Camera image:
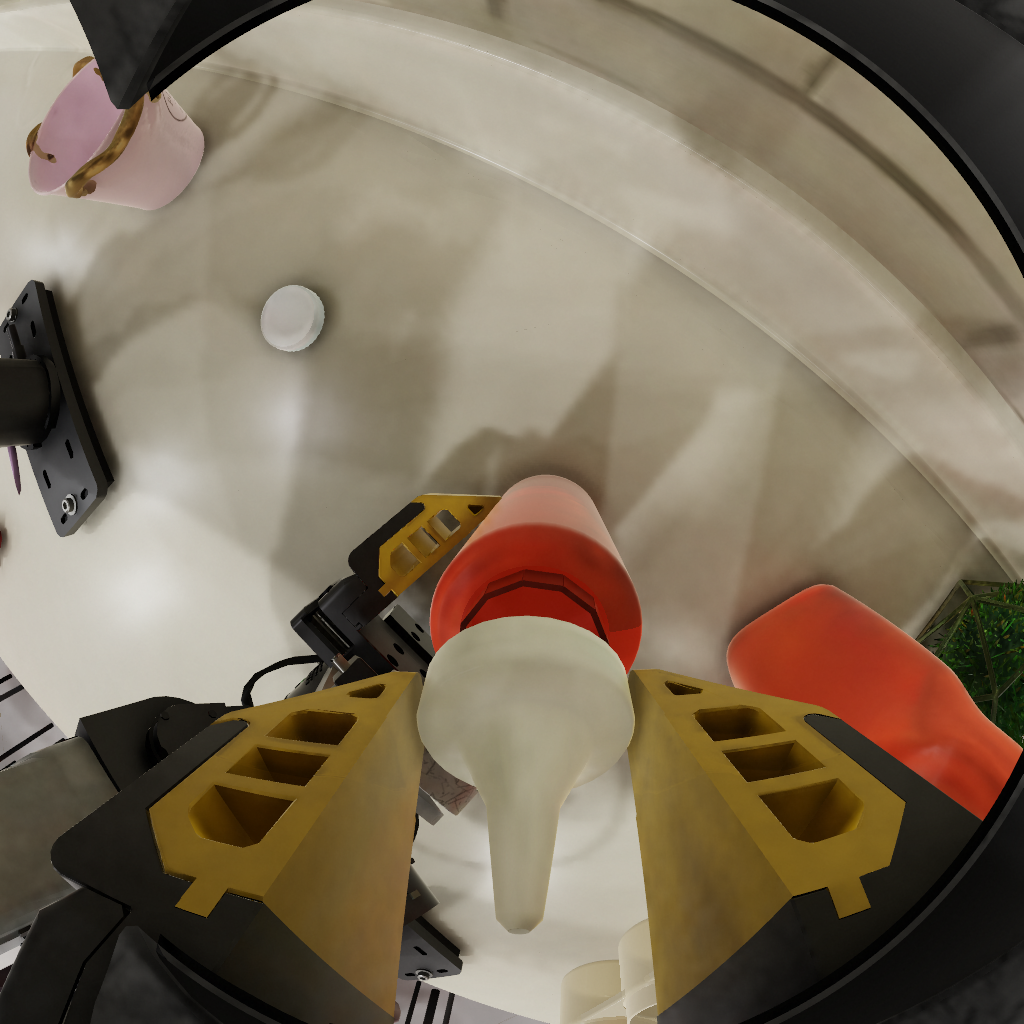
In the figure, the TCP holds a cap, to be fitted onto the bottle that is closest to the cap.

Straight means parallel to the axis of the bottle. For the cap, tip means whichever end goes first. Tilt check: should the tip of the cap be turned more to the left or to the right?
right
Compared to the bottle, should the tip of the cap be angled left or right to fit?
Right.
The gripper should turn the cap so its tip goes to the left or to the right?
So the tip goes to the right.
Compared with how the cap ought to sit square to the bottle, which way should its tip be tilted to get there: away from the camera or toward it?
Away from the camera
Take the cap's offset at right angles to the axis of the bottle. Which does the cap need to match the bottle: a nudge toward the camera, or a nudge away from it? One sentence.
It needs a nudge toward the camera.
